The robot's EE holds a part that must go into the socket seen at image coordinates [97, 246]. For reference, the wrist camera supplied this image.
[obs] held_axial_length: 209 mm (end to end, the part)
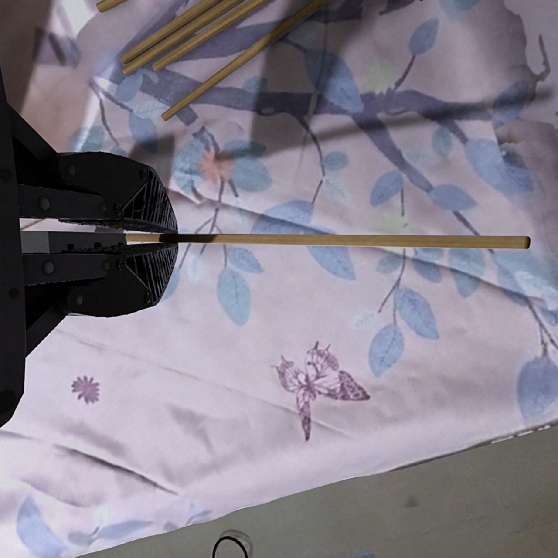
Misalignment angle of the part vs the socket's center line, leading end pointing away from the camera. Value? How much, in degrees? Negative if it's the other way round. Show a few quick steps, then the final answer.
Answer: If it were straight, the part would be seen about 47° from end-on
It's seen about 50° from end-on
Its rear end leans 50 - 47 = 3° farther from the camera, so its leading end points closer to the camera
Answer: -3

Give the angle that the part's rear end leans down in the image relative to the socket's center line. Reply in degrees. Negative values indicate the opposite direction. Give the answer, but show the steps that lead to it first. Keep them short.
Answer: Leading end at [127, 237]
50 mm back along its center line: [201, 238]
If it were straight, that would be at [198, 238]
The difference has a component of 0.5 px up in the image
At about 1.79 px/mm, that's 0.5 / 1.79 = 0.3 mm
Its rear end leans asin(0.3 / 50) = 0° that way
Answer: 0

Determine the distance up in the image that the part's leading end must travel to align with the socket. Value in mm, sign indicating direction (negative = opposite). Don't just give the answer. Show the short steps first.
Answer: Leading end at [127, 237], socket at [97, 246]
Gap along the axis ≈ 30.9 mm
Pushed straight in, it lands at [88, 236]
Its miss has a component of 9.8 px up in the image
Scale that way ≈ 1.56 px/mm
Offset = 9.8 / 1.56 = 6.3 mm
Answer: -6.3

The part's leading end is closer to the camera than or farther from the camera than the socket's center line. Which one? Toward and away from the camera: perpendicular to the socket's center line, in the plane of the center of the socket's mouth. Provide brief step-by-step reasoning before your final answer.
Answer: Leading end at [127, 237], socket at [97, 246]
Gap along the axis ≈ 30.9 mm
Pushed straight in, it lands at [88, 236]
Its miss has a component of 8.6 px closer to the camera
Scale that way ≈ 1.31 px/mm
Offset = 8.6 / 1.31 = 6.6 mm
Answer: Closer
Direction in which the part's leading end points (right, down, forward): [-0.96, -0.04, 0.27]
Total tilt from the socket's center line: 3 degrees
